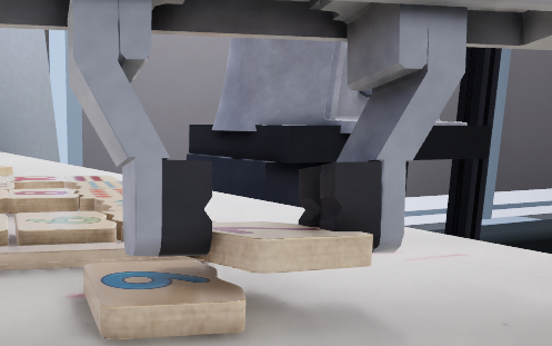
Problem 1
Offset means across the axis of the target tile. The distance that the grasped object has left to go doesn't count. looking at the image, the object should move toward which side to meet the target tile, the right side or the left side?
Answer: the left side
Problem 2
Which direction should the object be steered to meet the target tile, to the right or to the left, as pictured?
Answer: It should be steered to the left.
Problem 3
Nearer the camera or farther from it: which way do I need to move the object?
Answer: Nearer the camera.
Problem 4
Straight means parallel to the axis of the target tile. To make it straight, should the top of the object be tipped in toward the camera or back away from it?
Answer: It should be tipped 4.5 degrees in toward the camera.
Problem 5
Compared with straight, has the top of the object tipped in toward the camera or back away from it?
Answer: It has tipped 4.5 degrees back away from the camera.
